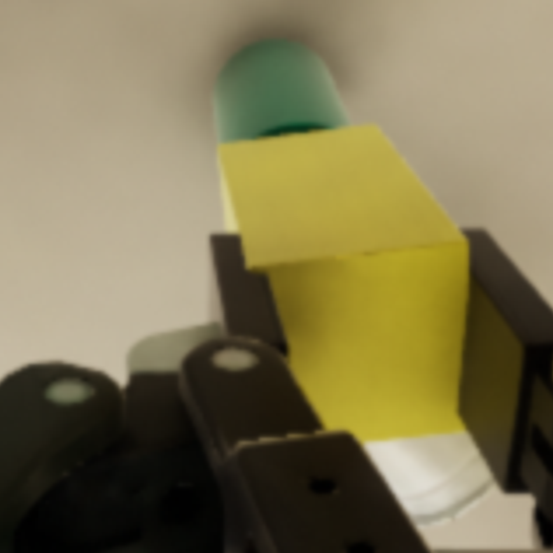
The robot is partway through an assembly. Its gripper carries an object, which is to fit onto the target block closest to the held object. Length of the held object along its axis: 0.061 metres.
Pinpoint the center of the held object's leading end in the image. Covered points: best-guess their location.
[302, 208]
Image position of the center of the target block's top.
[298, 195]
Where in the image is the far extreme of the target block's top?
[317, 259]
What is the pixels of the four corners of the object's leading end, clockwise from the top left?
[216, 143], [376, 122], [385, 269], [232, 288]
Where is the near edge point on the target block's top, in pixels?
[279, 126]
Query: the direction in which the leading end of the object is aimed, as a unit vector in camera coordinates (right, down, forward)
[0.03, -0.36, 0.93]
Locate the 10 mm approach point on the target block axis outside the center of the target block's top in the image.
[304, 216]
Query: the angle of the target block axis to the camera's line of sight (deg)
23.8 degrees
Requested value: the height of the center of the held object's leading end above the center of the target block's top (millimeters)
3 mm
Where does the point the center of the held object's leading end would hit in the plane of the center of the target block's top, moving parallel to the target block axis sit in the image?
[300, 202]
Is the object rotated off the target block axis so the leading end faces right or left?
Left
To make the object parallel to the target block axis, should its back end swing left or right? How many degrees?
Left, 2.7 degrees
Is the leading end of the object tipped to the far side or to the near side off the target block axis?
Far side
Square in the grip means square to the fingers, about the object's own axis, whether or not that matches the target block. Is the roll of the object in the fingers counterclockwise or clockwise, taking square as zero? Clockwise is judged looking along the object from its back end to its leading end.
Counterclockwise
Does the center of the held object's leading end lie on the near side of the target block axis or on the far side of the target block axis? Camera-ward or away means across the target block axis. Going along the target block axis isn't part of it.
Far side
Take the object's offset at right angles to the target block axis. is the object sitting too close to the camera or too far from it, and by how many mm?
too far from the camera, 2 mm
